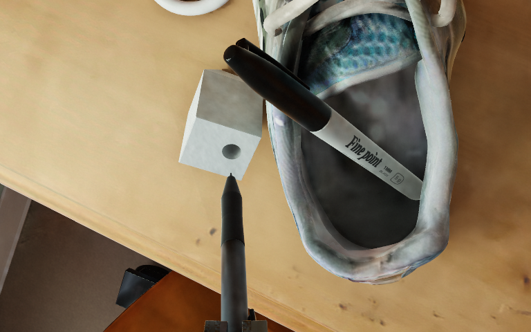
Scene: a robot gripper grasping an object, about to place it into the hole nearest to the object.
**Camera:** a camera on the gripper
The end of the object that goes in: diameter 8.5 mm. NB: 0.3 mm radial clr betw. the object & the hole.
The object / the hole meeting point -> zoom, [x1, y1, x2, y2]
[190, 120, 300, 230]
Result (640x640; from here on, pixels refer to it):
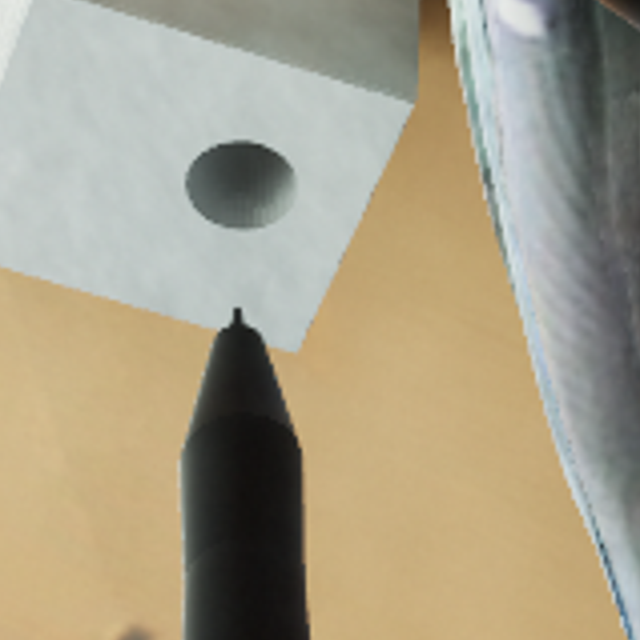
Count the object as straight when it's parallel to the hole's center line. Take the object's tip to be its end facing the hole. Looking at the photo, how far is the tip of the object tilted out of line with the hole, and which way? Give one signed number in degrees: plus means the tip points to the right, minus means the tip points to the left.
-4°
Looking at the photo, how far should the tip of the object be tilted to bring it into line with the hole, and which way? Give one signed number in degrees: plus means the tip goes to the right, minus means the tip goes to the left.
4°
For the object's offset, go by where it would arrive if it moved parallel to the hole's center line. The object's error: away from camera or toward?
Toward the camera.
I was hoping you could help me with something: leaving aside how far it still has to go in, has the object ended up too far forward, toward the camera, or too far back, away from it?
forward
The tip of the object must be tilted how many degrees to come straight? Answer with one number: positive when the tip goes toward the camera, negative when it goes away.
+6°
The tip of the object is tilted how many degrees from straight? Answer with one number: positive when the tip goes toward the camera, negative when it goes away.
-6°
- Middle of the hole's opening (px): (241, 186)
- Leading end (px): (236, 308)
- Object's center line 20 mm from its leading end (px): (245, 461)
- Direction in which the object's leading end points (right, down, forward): [-0.08, -0.54, 0.84]
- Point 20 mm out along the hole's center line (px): (227, 343)
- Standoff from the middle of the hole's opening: 19 mm
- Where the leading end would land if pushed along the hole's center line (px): (249, 163)
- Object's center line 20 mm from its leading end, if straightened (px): (221, 483)
